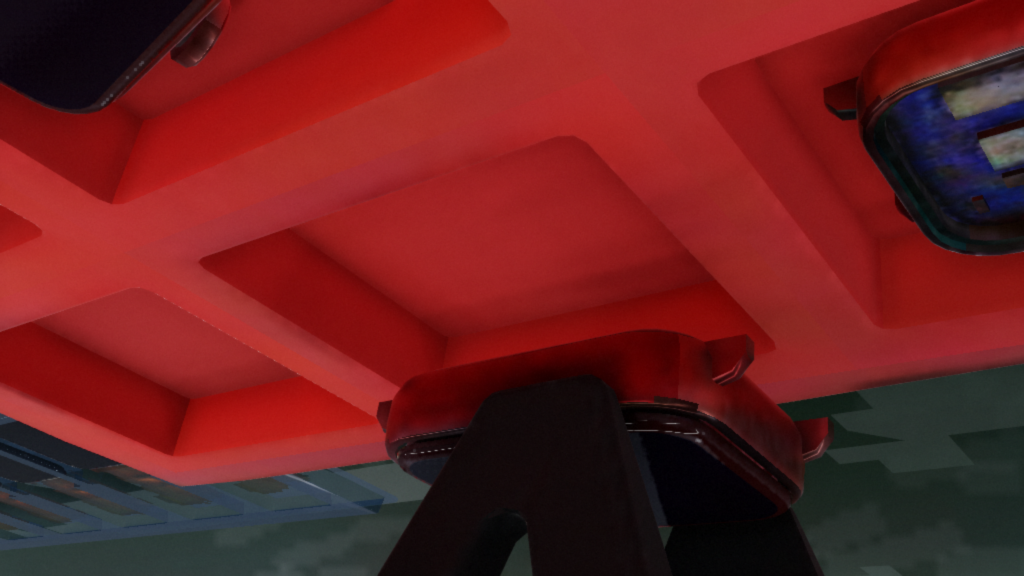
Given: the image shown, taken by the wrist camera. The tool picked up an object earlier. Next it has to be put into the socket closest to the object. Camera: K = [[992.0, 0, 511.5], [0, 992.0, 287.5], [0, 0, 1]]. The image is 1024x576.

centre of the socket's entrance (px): (486, 308)
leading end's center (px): (597, 390)
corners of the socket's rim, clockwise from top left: (188, 263), (575, 131), (784, 353), (434, 411)
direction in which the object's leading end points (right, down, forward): [0.12, -0.86, 0.49]
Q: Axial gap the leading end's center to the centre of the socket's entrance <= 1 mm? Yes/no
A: no
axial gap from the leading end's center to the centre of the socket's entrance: 16.1 mm
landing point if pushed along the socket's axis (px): (608, 278)
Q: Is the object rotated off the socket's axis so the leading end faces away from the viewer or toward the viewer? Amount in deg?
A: 0°
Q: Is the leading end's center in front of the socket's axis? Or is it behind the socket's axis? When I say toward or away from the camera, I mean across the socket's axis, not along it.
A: in front
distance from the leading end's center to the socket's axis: 20.5 mm
